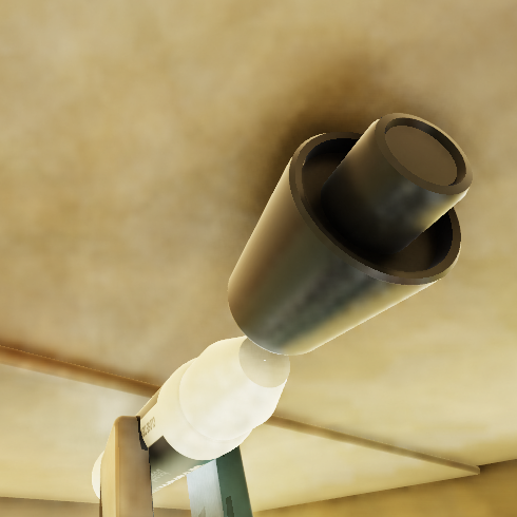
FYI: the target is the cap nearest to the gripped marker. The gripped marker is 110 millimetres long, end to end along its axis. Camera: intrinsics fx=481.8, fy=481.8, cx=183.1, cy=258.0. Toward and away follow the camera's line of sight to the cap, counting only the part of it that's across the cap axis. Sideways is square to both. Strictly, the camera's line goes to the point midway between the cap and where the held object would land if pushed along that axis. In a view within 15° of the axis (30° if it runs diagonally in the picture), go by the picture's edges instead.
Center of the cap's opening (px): (278, 303)
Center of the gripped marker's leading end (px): (264, 360)
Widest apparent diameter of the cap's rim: 107 px
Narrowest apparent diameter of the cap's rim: 83 px
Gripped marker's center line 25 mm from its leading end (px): (206, 406)
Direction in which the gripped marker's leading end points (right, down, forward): [0.29, -0.52, -0.80]
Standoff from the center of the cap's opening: 6.2 mm
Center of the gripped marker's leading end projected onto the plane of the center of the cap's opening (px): (283, 343)
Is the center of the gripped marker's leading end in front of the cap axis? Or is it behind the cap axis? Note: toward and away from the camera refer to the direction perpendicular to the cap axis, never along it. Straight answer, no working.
In front
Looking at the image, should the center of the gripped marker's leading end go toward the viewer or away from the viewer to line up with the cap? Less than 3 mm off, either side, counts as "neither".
Away
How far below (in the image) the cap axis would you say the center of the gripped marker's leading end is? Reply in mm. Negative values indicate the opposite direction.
4.3
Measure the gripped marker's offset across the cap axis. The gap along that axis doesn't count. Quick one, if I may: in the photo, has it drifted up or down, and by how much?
Down, 4.3 mm
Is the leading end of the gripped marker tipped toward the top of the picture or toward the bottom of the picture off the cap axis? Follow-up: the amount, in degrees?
1 degree down
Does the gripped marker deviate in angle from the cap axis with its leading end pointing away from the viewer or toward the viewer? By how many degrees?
1 degree away
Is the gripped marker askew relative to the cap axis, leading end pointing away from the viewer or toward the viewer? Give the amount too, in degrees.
1 degree away
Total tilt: 2 degrees
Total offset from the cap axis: 5.9 mm
